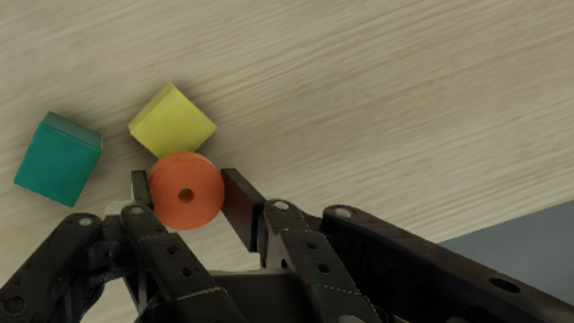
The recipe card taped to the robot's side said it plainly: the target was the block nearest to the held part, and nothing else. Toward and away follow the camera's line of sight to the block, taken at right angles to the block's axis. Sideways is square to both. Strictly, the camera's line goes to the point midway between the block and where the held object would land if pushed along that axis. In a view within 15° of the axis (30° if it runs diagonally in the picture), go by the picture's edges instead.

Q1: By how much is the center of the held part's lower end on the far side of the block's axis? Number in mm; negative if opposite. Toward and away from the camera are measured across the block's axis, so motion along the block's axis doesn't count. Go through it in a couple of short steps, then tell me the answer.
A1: Leading end at [182, 185], block at [174, 131]
Gap along the axis ≈ 3.6 mm
Pushed straight on, it lands at [180, 182]
Its miss has a component of 48.8 px away from the camera
Scale that way ≈ 1.88 px/mm
Offset = 48.8 / 1.88 = 26.0 mm
=> +26.0
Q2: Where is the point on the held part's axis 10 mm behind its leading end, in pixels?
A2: [186, 195]
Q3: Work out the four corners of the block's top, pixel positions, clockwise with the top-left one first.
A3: [174, 86], [219, 128], [173, 173], [129, 133]
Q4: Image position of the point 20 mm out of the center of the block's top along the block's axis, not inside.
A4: [182, 144]
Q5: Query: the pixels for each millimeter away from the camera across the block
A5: 1.9
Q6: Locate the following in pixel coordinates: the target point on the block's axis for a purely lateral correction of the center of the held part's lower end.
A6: [175, 133]
